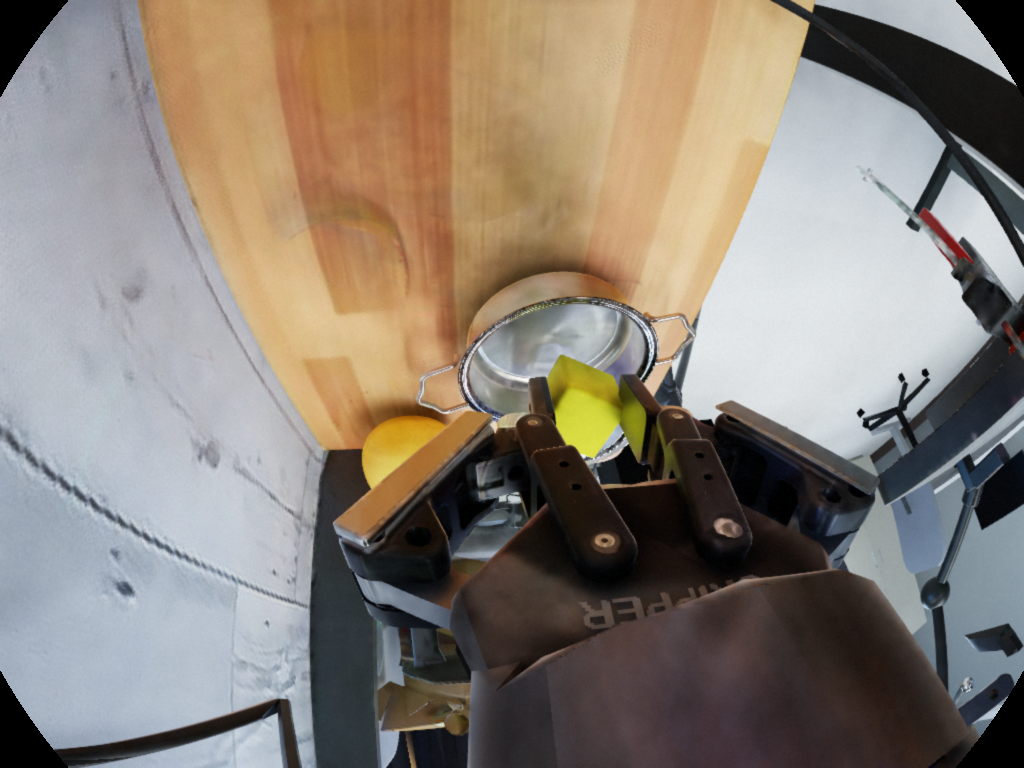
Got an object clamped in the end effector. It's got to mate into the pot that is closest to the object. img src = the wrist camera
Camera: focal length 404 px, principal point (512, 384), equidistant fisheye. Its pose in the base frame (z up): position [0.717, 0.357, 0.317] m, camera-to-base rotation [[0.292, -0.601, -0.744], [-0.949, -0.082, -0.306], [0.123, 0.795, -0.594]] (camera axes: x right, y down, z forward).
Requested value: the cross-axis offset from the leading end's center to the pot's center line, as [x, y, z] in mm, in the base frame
[-2.7, 3.0, 0.0]

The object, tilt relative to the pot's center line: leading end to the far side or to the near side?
Far side

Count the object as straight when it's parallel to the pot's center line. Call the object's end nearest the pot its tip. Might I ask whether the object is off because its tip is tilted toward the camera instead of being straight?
No

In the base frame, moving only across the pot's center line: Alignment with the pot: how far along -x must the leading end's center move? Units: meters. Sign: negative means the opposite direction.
0.0027

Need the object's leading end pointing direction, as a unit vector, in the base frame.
[-0.34, -0.22, -0.92]

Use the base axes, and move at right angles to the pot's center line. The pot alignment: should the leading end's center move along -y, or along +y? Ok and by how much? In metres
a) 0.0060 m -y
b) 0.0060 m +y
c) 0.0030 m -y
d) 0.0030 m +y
d

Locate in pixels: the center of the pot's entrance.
(561, 375)

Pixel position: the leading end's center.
(573, 388)

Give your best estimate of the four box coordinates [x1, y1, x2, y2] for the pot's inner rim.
[461, 300, 654, 426]

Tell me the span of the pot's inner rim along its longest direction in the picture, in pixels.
197

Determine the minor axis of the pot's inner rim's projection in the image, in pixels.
120

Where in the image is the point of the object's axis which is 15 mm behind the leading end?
(577, 406)

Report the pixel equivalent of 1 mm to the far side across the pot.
1.2

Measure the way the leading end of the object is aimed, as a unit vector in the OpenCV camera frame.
[0.00, -0.51, 0.86]

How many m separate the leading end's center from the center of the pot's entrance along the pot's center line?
0.0100 m

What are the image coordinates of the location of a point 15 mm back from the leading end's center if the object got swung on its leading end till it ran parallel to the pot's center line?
(580, 415)

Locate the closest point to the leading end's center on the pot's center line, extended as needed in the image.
(565, 391)

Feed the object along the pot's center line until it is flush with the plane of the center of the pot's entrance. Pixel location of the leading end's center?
(568, 372)
